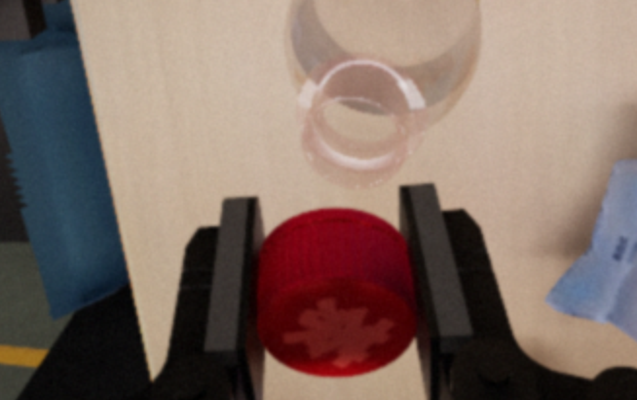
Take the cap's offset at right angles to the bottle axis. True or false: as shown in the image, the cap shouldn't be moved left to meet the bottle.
False
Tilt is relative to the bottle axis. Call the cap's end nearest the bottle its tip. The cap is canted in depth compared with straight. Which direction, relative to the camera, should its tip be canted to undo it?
Away from the camera
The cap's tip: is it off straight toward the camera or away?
Toward, by 10.7°.
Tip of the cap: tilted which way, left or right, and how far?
13.5° to the left
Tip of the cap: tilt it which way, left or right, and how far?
13.5° to the right
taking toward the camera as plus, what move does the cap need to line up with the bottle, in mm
+7 mm
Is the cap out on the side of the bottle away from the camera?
Yes
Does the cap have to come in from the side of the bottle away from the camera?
Yes
